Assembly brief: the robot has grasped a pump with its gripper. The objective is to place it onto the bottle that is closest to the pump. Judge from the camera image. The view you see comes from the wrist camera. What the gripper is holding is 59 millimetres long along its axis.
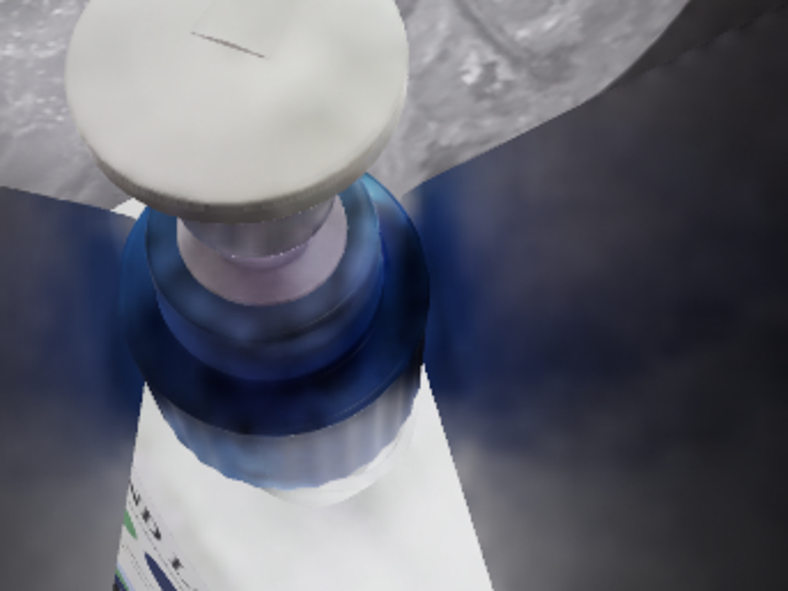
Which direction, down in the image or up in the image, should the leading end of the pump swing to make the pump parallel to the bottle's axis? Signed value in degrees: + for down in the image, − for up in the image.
-4

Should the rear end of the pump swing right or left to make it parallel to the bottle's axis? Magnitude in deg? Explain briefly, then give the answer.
Leading end at (283, 351)
50 mm back along its center line: (242, 105)
If it were straight, that would be at (433, 144)
The difference has a component of 179.3 px left
At about 13.82 px/mm, that's 179.3 / 13.82 = 13.0 mm
Its rear end leans asin(13.0 / 50) = 15° that way, so its leading end points right
Final answer: Right, 15 degrees

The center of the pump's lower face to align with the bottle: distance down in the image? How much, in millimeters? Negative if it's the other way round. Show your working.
Leading end at (283, 351), bottle at (325, 389)
Gap along the axis ≈ 28.0 mm
Pushed straight on, it lands at (240, 410)
Its miss has a component of 23.1 px down in the image
Scale that way ≈ 7.48 px/mm
Offset = 23.1 / 7.48 = 3.1 mm
Final answer: -3.1

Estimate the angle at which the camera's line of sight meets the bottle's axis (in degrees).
21 degrees

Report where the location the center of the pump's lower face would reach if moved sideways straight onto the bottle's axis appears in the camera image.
(385, 327)

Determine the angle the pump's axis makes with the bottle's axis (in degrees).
16 degrees
